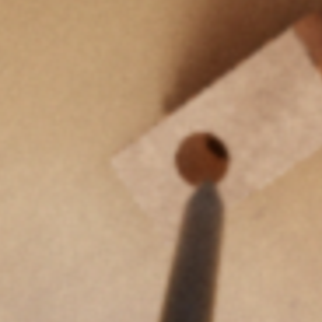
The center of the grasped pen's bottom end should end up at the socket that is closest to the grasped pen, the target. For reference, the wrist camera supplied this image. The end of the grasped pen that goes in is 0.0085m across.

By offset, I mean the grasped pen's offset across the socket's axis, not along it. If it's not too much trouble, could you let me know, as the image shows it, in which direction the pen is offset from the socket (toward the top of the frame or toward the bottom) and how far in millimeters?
Toward the bottom of the frame, 3.0 mm
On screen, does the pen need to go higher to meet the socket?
Yes
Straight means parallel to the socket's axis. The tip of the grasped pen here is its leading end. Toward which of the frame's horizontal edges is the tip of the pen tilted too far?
Toward the top edge
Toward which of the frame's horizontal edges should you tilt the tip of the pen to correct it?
Toward the bottom edge
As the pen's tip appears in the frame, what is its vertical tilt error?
Tip tilted up
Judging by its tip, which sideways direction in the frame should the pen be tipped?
Right
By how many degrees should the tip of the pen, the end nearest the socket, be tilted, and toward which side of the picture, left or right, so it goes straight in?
9° to the right
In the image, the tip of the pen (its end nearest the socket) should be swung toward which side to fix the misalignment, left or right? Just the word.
right
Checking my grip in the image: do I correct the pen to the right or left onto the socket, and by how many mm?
Left, 3.6 mm
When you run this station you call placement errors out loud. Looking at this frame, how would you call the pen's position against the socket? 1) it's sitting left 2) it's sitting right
2
